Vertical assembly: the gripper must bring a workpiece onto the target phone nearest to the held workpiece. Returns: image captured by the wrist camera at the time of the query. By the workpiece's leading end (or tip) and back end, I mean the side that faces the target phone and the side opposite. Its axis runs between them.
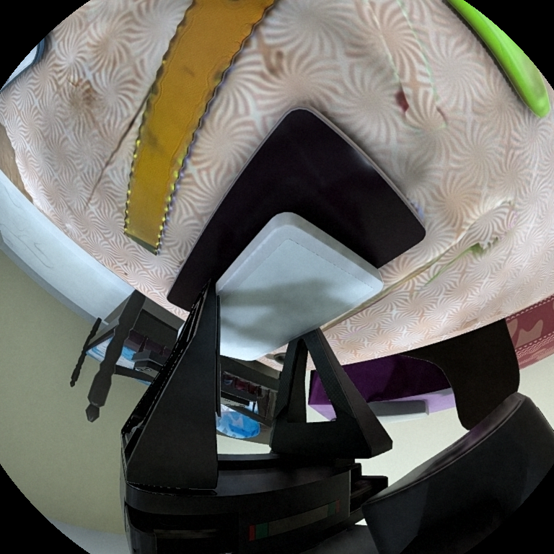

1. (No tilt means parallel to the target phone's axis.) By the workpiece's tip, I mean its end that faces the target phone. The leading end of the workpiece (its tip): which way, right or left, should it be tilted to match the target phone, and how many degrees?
Right, 9°
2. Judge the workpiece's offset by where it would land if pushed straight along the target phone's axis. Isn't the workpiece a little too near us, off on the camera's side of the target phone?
No
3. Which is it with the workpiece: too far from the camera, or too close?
Too far from the camera, 14 mm.
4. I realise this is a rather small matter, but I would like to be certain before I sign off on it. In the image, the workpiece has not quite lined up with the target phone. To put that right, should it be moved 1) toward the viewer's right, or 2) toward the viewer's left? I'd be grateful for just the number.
2
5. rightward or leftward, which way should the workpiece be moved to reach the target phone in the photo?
leftward
